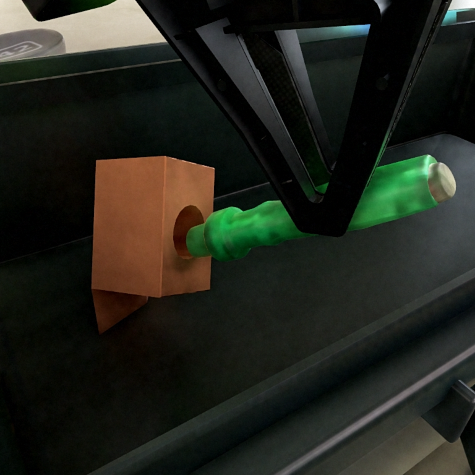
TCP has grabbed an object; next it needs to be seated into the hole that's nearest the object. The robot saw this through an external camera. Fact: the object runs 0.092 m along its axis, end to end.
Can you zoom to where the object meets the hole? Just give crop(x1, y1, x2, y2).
crop(120, 160, 320, 360)
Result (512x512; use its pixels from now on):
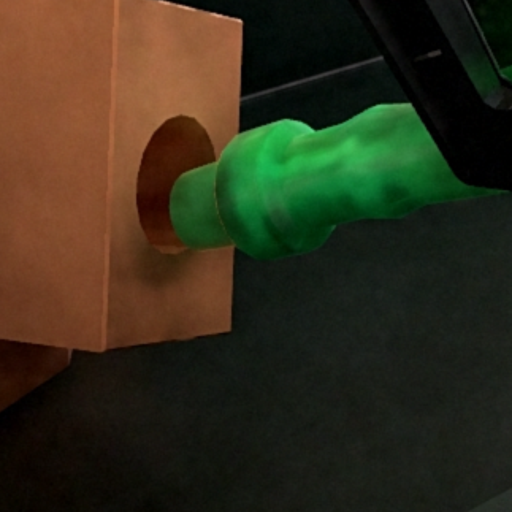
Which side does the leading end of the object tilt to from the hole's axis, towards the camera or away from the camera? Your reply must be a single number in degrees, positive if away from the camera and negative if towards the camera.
+9
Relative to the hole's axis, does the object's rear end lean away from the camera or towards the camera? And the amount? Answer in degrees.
Towards, 9 deg
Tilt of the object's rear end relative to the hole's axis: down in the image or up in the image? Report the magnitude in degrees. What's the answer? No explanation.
Up, 14 deg
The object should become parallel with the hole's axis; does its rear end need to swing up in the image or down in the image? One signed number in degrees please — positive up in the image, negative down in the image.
-14
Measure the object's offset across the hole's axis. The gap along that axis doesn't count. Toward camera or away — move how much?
2 mm toward the camera.
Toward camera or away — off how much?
2 mm away from the camera.
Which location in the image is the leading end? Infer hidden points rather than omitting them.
(194,211)
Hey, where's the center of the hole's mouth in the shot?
(178,184)
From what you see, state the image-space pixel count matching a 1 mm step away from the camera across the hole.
4.2
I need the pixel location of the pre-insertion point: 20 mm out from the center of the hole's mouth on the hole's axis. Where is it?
(296,189)
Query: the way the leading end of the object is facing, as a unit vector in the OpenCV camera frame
[-0.76, 0.20, 0.62]
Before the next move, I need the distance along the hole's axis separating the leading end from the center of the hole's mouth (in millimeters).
1 mm
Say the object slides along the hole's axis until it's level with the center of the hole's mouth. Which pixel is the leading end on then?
(186,211)
